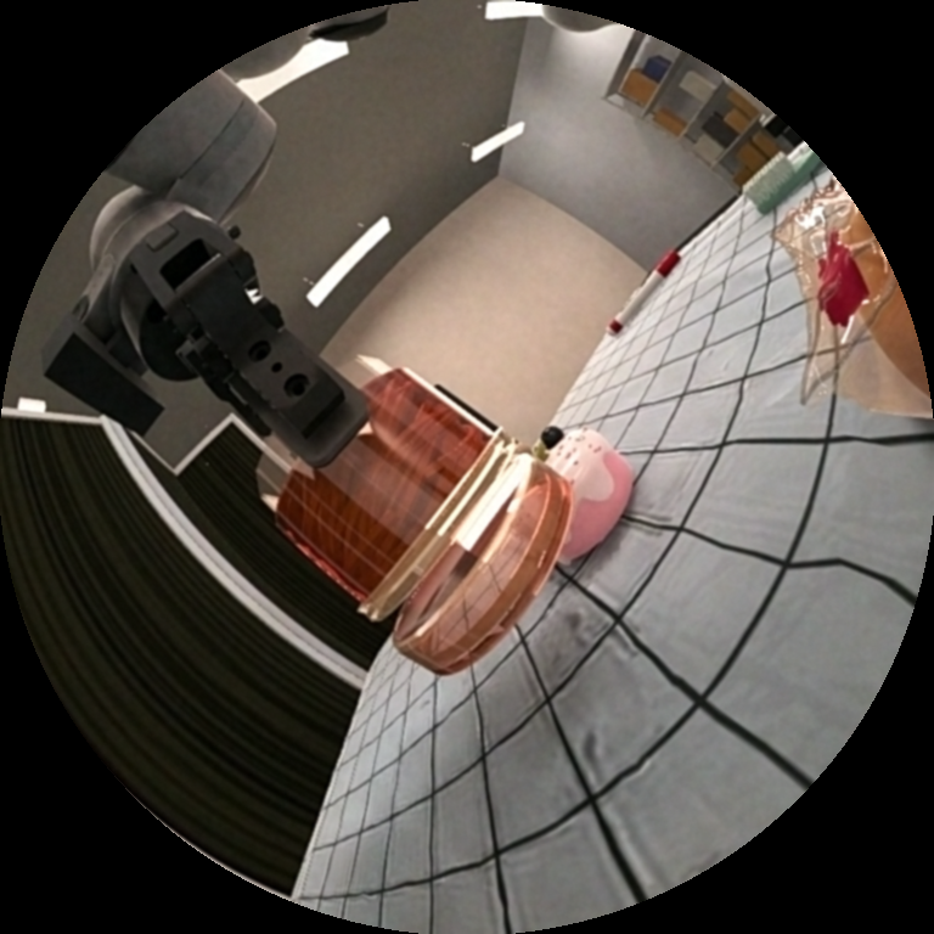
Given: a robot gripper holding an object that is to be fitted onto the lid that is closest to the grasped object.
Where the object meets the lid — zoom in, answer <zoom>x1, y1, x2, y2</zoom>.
<zoom>250, 350, 600, 700</zoom>
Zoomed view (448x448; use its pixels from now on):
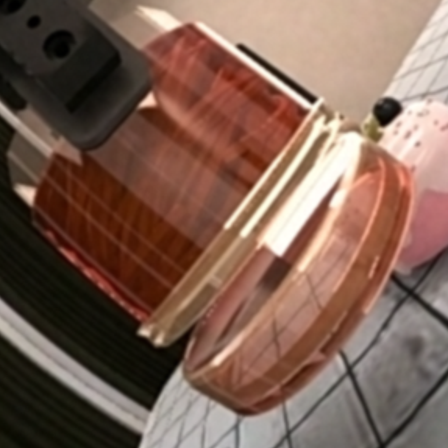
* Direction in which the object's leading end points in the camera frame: [0.78, 0.62, 0.03]
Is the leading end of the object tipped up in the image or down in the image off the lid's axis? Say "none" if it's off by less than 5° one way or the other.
none
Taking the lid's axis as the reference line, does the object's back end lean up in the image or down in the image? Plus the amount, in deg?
Up, 3°
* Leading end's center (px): [247, 230]
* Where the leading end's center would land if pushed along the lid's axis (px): [260, 239]
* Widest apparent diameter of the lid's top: 301 px
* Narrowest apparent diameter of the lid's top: 55 px
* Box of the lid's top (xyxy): [180, 130, 358, 380]
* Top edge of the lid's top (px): [344, 131]
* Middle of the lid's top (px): [263, 250]
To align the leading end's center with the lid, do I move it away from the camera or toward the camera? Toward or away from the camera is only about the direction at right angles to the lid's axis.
Toward
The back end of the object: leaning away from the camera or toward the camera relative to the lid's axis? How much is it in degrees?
Away, 1°
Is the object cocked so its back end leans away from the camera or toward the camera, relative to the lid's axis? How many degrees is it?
Away, 1°
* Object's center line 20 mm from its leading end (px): [192, 186]
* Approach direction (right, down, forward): [0.81, 0.59, 0.05]
